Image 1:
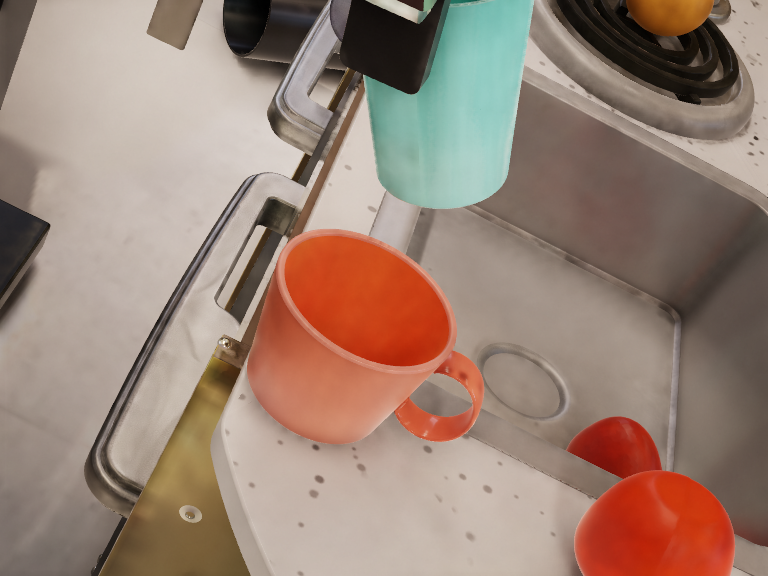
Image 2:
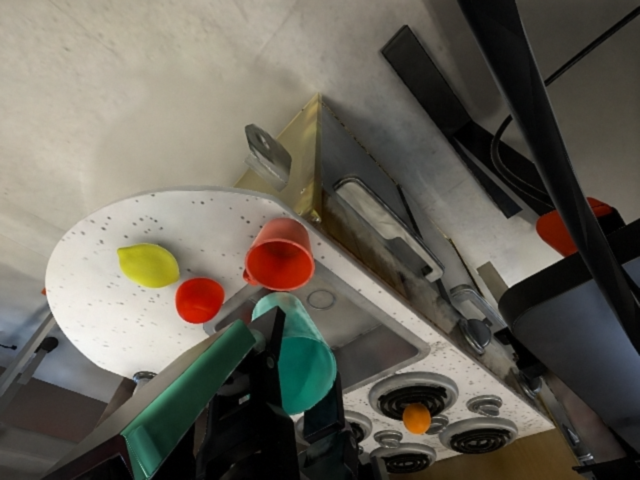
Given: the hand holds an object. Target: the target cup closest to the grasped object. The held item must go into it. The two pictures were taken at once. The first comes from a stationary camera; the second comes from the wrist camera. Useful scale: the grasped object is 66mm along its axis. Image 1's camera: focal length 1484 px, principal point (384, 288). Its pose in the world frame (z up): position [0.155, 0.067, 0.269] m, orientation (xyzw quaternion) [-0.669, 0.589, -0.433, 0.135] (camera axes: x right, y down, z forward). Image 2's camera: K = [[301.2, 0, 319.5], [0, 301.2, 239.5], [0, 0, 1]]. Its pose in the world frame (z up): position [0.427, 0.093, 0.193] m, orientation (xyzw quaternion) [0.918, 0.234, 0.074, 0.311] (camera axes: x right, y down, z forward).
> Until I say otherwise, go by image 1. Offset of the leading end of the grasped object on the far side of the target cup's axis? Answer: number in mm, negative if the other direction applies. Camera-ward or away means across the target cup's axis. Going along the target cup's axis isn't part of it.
6
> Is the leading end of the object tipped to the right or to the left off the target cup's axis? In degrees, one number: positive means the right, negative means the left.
25
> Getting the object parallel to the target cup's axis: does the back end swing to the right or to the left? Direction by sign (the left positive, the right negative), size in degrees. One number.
-25
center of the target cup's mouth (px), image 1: (369, 296)
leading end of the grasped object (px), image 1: (442, 171)
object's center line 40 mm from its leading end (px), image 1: (442, 47)
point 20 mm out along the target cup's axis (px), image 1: (398, 249)
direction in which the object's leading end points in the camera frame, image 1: [0.02, 0.77, 0.64]
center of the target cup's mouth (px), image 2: (279, 267)
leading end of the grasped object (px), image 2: (278, 314)
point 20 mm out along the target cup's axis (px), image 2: (276, 284)
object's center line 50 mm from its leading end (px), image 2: (288, 357)
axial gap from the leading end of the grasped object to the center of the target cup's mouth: 46 mm
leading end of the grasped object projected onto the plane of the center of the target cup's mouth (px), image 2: (284, 270)
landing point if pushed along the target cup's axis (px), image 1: (373, 285)
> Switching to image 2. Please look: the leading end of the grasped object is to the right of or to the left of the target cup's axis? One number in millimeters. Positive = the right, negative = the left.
5
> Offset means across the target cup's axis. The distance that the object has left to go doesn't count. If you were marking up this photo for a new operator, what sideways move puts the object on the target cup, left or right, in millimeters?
Left, 5 mm
